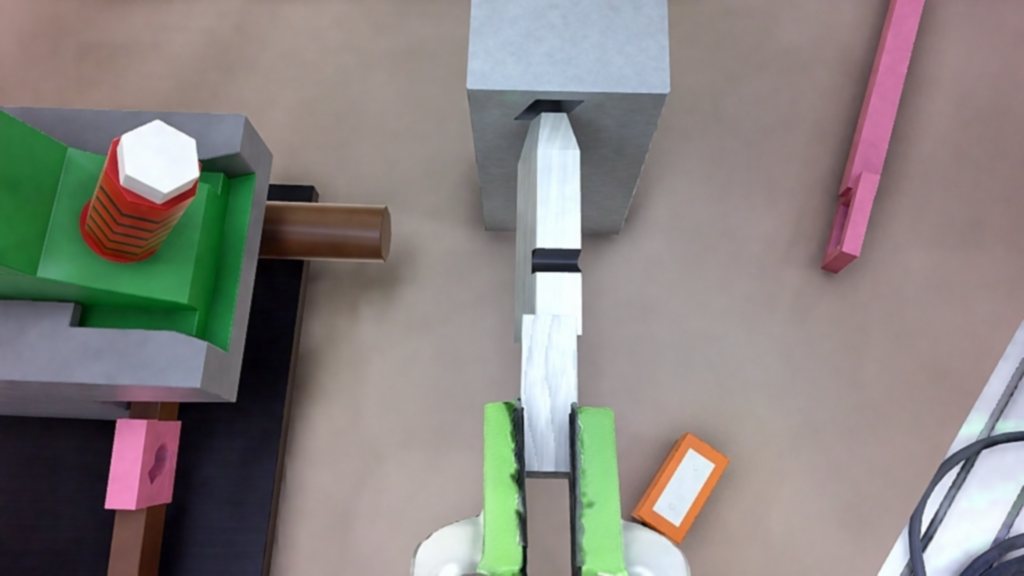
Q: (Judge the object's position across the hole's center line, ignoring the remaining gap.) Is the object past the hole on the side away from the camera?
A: Yes

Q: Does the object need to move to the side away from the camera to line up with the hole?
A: No

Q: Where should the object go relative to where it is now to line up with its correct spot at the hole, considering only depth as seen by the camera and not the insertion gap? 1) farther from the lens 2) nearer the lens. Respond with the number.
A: 2

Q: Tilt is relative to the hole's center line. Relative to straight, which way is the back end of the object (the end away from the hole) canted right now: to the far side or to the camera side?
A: Camera side

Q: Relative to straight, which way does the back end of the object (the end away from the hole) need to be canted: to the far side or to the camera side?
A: Far side
